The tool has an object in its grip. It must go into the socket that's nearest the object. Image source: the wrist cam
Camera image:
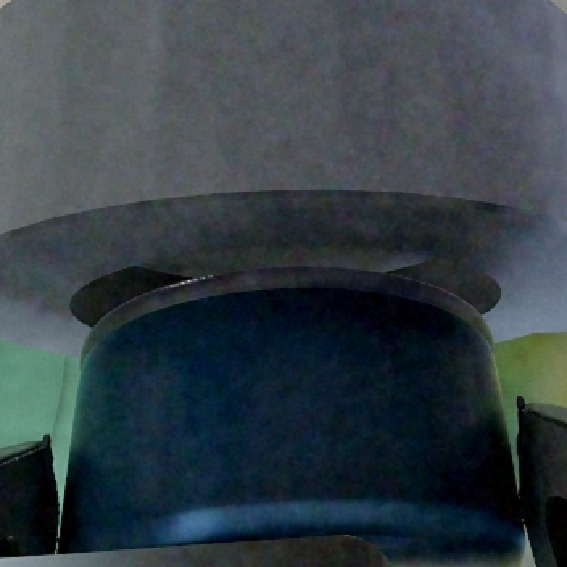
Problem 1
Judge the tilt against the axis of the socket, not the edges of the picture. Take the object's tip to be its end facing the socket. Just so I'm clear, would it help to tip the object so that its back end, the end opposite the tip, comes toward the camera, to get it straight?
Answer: No
